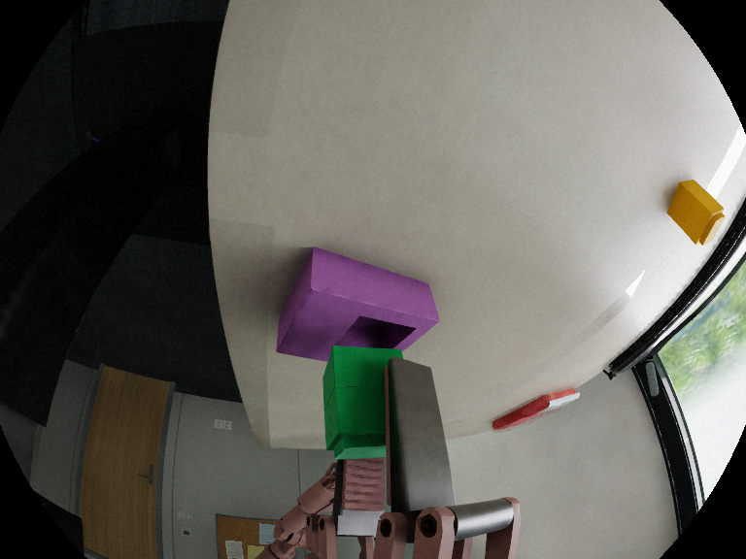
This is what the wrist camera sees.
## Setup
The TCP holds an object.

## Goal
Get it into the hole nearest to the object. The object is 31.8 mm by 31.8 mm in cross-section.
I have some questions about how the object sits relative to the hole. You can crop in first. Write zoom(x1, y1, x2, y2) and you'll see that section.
zoom(190, 270, 450, 530)
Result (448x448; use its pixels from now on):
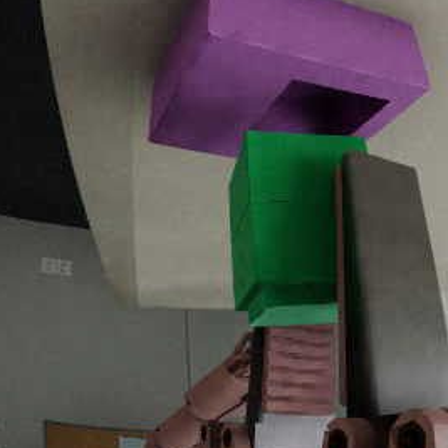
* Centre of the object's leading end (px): (292, 164)
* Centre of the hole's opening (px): (316, 119)
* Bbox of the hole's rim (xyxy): [244, 78, 391, 149]
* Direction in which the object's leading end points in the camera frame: [-0.13, -0.68, 0.72]
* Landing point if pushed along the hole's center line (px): (287, 113)
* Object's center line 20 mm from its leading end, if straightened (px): (299, 231)

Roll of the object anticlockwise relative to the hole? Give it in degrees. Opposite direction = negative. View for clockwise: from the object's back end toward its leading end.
+13

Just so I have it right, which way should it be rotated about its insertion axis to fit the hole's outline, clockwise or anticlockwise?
Clockwise

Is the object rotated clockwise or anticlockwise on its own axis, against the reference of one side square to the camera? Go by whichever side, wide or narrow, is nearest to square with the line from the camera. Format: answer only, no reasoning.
Clockwise

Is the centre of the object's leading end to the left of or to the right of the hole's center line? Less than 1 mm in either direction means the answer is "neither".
Left

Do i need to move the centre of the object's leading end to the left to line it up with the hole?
No

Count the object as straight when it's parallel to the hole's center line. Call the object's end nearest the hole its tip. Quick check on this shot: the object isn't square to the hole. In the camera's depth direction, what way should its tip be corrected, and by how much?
Toward the camera, 4°

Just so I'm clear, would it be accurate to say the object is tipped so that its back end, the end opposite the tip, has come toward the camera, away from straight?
Yes

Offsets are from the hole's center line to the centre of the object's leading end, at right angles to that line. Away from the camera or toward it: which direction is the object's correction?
Away from the camera.

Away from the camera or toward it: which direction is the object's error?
Toward the camera.

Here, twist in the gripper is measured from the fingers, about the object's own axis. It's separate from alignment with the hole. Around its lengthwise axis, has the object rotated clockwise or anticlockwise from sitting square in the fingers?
Anticlockwise
